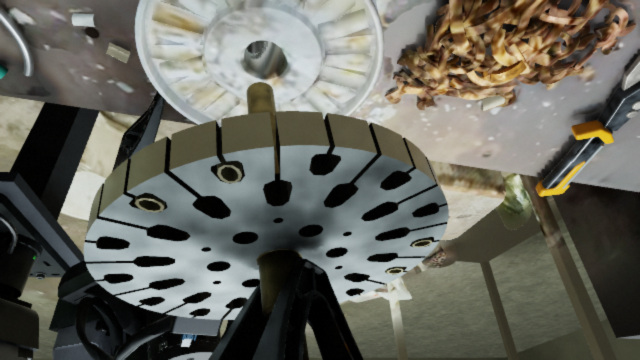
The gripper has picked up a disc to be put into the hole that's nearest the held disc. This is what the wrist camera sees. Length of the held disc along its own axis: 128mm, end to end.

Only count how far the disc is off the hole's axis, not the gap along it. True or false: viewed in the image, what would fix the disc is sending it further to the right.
True

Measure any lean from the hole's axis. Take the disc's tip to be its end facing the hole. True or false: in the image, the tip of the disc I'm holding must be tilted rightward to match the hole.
True

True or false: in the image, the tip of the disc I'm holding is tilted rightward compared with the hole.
False

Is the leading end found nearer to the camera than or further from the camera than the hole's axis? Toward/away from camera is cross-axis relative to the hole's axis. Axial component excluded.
nearer

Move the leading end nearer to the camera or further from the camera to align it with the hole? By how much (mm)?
further, 7.0 mm

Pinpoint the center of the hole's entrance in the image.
(263, 60)

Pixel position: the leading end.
(259, 92)

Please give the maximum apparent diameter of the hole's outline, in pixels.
46 px

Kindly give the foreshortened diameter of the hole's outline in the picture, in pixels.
37 px

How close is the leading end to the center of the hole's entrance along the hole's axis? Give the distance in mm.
33.4 mm

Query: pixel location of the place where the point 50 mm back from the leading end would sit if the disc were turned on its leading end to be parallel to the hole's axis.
(254, 173)

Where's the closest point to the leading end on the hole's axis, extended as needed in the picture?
(261, 102)

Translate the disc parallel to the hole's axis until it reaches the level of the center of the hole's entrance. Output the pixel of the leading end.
(262, 49)
